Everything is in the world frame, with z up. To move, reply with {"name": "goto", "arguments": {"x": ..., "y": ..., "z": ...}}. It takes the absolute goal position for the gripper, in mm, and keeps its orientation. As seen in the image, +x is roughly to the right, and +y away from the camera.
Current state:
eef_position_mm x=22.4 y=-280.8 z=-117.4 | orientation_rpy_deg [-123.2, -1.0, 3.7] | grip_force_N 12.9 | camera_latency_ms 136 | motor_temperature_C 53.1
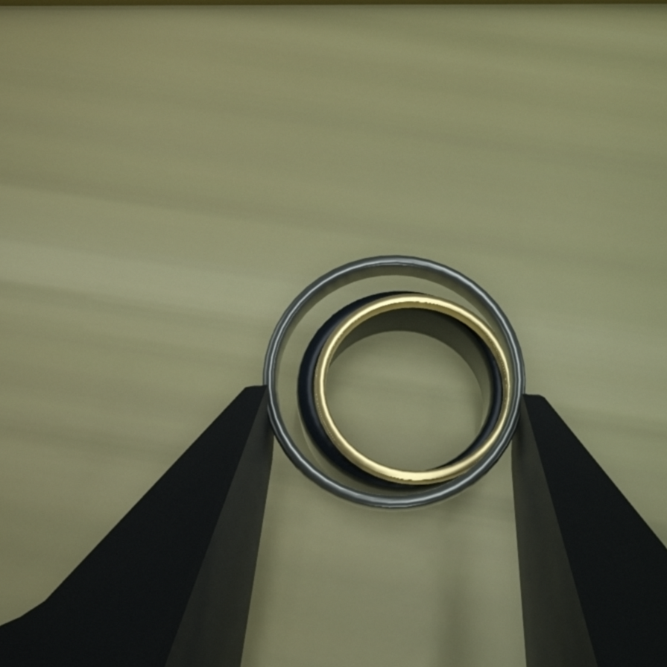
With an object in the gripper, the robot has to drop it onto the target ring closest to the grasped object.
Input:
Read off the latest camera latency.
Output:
136 ms

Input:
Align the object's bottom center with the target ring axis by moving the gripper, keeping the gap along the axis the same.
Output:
{"name": "goto", "arguments": {"x": 24.5, "y": -273.4, "z": -117.4}}

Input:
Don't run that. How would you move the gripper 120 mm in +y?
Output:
{"name": "goto", "arguments": {"x": 22.4, "y": -160.8, "z": -117.4}}
